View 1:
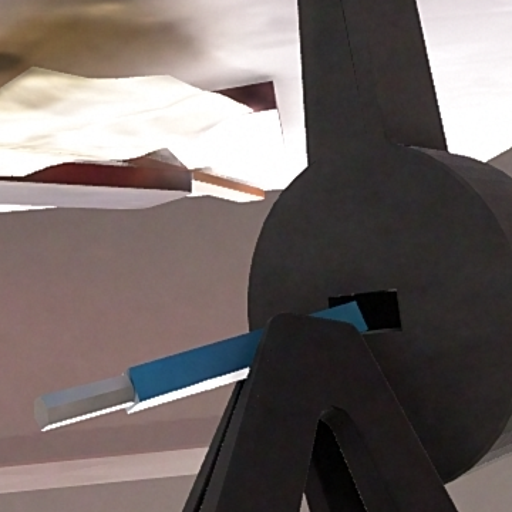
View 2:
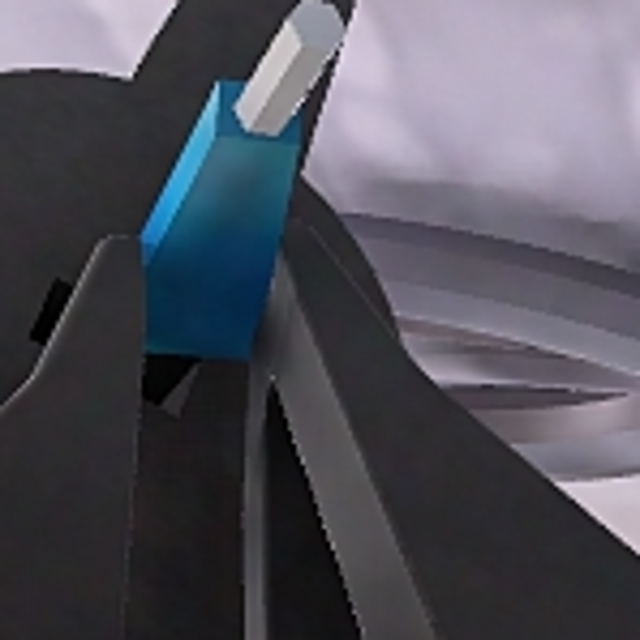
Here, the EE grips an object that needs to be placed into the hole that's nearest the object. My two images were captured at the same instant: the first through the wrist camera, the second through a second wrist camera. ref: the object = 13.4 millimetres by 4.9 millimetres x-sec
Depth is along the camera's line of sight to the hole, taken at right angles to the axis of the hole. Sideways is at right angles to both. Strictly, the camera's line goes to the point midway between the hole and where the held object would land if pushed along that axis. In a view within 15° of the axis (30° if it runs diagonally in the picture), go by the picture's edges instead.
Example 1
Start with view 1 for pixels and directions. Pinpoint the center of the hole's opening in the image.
[363, 313]

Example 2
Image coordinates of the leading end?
[344, 326]

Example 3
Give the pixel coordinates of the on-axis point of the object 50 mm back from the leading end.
[55, 412]

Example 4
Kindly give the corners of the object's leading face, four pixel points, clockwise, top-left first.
[318, 326], [362, 299], [374, 327], [328, 352]

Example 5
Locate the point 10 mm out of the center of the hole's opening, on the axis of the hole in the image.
[327, 317]

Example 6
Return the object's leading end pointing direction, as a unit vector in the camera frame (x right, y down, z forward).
[0.80, -0.10, 0.60]

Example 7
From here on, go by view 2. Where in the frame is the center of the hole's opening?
[116, 346]

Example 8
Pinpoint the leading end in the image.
[181, 333]

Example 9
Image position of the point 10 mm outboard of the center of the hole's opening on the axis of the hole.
[154, 298]

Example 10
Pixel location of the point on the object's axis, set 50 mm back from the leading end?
[293, 40]

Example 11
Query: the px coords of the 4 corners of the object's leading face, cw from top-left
[109, 299], [256, 319], [253, 367], [104, 347]

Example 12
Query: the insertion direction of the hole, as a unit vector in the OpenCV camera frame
[-0.41, 0.45, 0.79]

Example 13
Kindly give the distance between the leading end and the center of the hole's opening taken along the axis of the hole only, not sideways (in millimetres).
9.9 mm

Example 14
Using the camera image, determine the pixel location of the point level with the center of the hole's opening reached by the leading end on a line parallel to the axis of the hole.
[143, 379]

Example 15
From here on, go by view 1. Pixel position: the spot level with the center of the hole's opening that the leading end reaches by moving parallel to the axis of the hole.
[380, 322]

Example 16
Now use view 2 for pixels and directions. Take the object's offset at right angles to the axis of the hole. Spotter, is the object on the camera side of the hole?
Yes

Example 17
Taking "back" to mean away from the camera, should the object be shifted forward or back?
back

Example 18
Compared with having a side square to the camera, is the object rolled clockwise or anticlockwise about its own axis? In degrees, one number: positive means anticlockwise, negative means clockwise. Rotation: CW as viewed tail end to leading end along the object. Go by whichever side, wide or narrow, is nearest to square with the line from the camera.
+14

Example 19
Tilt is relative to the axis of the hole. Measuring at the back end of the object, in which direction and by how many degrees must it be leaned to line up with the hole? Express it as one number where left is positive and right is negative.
-8°

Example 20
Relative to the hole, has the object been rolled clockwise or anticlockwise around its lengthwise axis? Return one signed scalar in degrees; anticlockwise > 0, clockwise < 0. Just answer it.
+17

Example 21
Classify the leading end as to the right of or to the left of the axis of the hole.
Right

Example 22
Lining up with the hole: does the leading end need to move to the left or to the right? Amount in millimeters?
Left, 3.8 mm

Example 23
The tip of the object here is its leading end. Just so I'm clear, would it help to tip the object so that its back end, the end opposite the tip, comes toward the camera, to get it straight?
No

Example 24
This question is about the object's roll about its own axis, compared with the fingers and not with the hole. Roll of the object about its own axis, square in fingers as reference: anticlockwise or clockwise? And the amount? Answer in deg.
Clockwise, 1°

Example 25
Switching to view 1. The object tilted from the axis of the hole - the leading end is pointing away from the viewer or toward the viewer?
Toward

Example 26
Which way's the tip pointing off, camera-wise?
Toward the camera.
